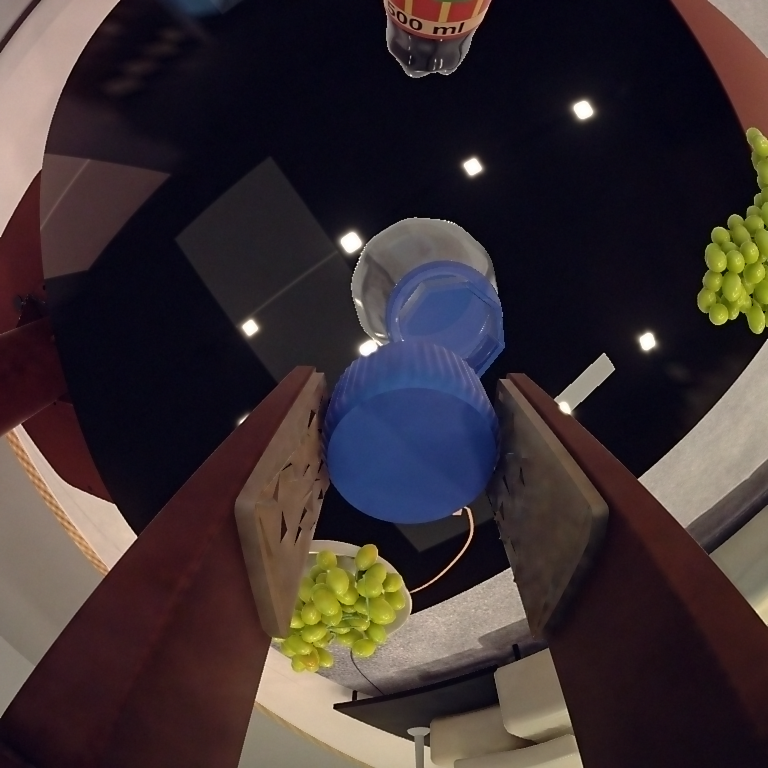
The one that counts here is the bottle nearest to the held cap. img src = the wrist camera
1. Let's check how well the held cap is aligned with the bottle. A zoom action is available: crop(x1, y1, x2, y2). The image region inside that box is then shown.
crop(220, 220, 580, 580)
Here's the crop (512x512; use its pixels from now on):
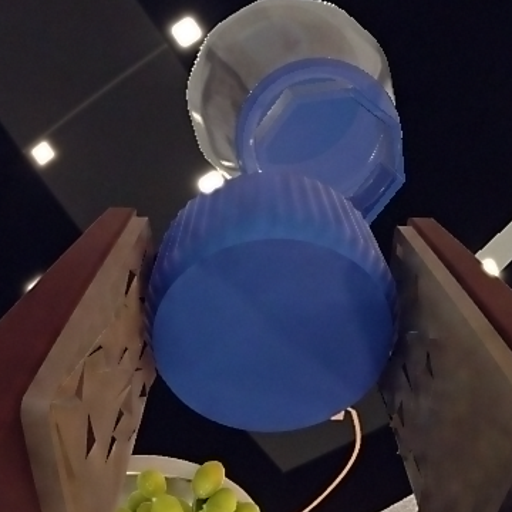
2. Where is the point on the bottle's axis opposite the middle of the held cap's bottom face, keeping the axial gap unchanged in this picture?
(353, 194)
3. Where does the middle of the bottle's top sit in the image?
(333, 163)
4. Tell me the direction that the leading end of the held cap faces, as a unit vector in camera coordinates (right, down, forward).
[0.02, -0.43, 0.90]
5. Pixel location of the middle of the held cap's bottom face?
(268, 276)
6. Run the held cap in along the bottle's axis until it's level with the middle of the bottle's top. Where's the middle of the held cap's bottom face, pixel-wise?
(264, 231)
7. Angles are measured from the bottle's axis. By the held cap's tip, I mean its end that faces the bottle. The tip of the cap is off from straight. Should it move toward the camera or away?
away
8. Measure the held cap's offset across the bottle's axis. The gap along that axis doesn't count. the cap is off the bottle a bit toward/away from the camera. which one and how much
away, 7.8 mm
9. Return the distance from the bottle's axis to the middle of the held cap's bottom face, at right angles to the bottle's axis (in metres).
0.0160 m
